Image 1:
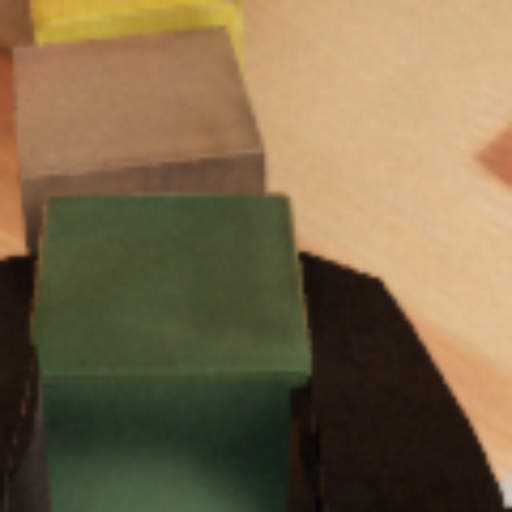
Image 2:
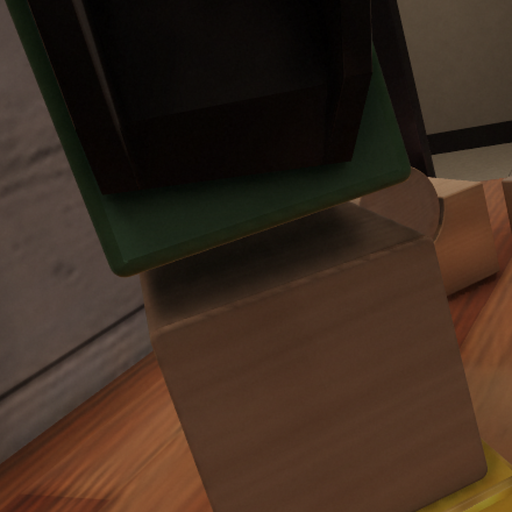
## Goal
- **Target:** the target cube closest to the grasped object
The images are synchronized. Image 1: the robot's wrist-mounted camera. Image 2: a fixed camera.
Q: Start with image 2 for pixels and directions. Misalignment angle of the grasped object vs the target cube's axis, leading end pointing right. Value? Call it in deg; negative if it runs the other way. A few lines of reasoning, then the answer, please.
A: Leading end at (257, 219)
10 mm back along its center line: (226, 132)
If it were straight, that would be at (230, 131)
The difference has a component of 3.9 px left
At about 9.52 px/mm, that's 3.9 / 9.52 = 0.4 mm
Its rear end leans asin(0.4 / 10) = 2° that way, so its leading end points right
So: 2
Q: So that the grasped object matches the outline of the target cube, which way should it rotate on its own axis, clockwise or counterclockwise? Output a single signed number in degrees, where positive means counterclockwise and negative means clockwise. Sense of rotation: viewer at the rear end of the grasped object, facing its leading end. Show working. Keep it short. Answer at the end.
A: Across its leading end, its midline runs from (124, 264) to (377, 179)
Matched to the target cube, that would run from (123, 265) to (376, 179)
So it's rolled about 2° clockwise
So: 2
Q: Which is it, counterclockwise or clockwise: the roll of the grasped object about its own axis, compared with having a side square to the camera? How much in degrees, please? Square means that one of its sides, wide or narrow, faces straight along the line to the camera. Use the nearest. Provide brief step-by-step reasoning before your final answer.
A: Across its leading end, its midline runs from (124, 264) to (377, 179)
Square to the camera, that would run from (125, 263) to (380, 179)
So it's rolled about 5° counterclockwise
So: counterclockwise, 5 degrees
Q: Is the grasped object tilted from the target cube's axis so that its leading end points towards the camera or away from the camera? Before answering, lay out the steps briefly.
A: Leading end at (257, 219)
10 mm back along its center line: (226, 132)
If it were straight, that would be at (230, 131)
The difference has a component of 0.9 px away from the camera
At about 0.79 px/mm, that's 0.9 / 0.79 = 1.1 mm
Its rear end leans asin(1.1 / 10) = 6° that way, so its leading end points towards the camera
So: towards
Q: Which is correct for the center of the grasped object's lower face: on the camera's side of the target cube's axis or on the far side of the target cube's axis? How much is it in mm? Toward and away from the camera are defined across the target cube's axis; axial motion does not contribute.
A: camera's side, 2.0 mm
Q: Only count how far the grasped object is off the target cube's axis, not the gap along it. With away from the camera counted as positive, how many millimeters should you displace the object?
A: 2.0 mm
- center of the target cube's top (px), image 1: (149, 260)
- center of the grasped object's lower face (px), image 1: (169, 283)
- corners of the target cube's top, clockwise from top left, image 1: (17, 178), (268, 151), (269, 334), (37, 363)
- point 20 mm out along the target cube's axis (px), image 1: (169, 380)
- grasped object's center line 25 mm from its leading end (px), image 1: (169, 450)
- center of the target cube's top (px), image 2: (267, 248)
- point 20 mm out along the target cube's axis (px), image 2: (215, 75)
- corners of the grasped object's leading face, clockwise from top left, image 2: (130, 251), (347, 179), (419, 178), (114, 284)
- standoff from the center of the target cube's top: 4.0 mm
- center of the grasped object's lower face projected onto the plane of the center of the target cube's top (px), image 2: (267, 253)
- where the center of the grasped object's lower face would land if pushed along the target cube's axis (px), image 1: (165, 261)
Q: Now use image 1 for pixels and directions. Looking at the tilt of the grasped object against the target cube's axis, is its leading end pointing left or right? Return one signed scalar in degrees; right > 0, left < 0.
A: 7
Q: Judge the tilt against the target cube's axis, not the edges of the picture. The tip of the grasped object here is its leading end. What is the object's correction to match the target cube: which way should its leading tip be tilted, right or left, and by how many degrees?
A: Left, 7 degrees
